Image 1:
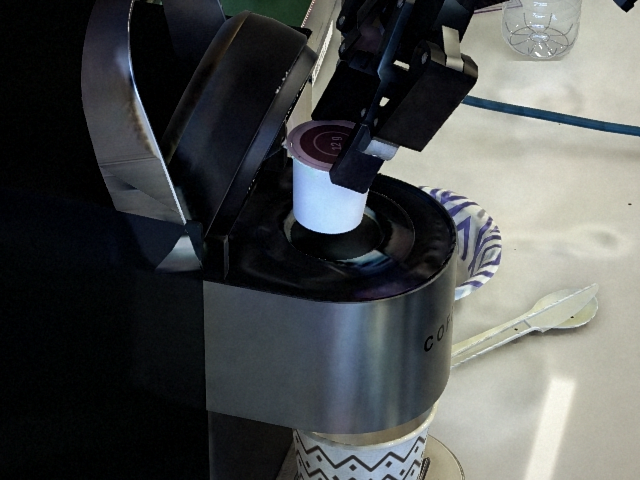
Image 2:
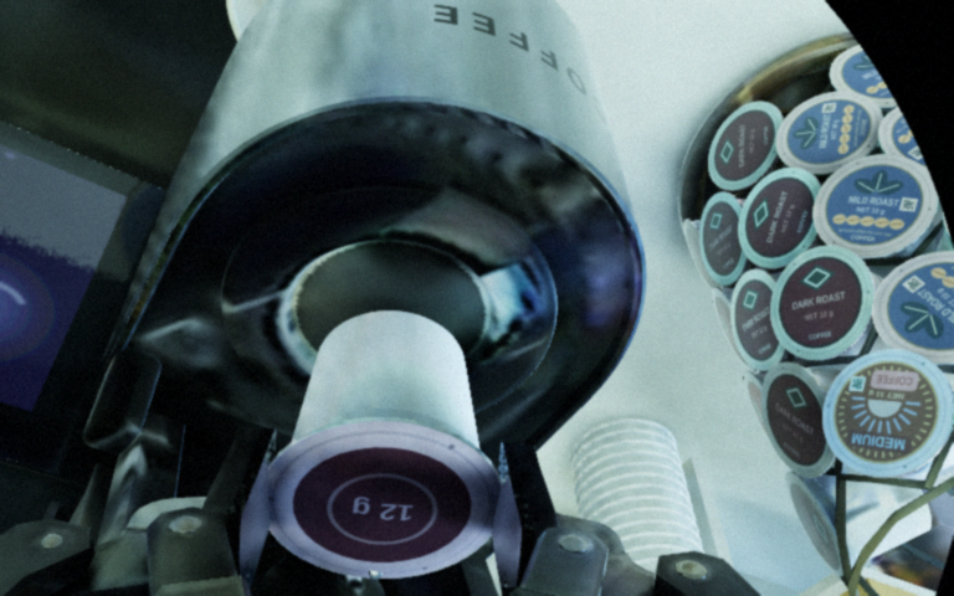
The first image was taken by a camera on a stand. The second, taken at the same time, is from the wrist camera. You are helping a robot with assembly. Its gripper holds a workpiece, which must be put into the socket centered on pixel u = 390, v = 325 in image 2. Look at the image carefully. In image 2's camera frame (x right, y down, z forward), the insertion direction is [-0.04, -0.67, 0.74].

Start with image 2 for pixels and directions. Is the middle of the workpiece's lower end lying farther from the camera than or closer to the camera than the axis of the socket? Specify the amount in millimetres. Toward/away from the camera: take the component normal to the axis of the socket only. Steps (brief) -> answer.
Image 2: leading end at [391, 366], socket at [390, 325]
Image 1: leading end at [327, 214], socket at [335, 228]
Let g be the gap along the axis, d the offset away from image 2's camera, and s the offset to the right in image 2
s ≈ 0.7 mm
In image 2 it looks 10.2 mm out along the axis: 0.69 g + 0.72 d = 10.2
In image 1 it looks -4.2 mm across the axis (right is positive): -0.98 d + 0.19 s = -4.2
Solving: g = 10.2 mm, d = 4.4 mm
=> Farther, 4.4 mm
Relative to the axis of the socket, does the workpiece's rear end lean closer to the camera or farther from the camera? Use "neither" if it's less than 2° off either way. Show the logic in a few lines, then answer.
Leading end at [391, 366]
30 mm back along its center line: [386, 456]
If it were straight, that would be at [386, 463]
The difference has a component of 6.4 px closer to the camera
At about 2.78 px/mm, that's 6.4 / 2.78 = 2.3 mm
Its rear end leans asin(2.3 / 30) = 4° that way, so its leading end points farther from the camera
=> Closer
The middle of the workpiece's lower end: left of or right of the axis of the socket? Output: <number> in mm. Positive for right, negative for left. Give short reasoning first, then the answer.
Leading end at [391, 366], socket at [390, 325]
Gap along the axis ≈ 10.2 mm
Pushed straight in, it lands at [392, 337]
Its miss has a component of 2.7 px right
Scale that way ≈ 3.92 px/mm
Offset = 2.7 / 3.92 = 0.7 mm
=> 0.7
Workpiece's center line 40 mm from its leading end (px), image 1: [334, 151]
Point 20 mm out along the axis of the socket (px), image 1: [336, 197]
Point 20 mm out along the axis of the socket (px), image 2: [387, 383]
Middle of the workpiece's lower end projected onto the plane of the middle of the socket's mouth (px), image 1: [327, 229]
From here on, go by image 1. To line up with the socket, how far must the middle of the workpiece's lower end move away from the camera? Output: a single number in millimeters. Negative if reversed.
1.5
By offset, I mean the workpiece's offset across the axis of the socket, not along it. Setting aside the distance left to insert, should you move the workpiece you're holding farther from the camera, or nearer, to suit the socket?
Farther
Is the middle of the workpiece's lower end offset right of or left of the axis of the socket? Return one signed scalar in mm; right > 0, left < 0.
-4.2
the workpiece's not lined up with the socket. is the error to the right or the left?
to the left
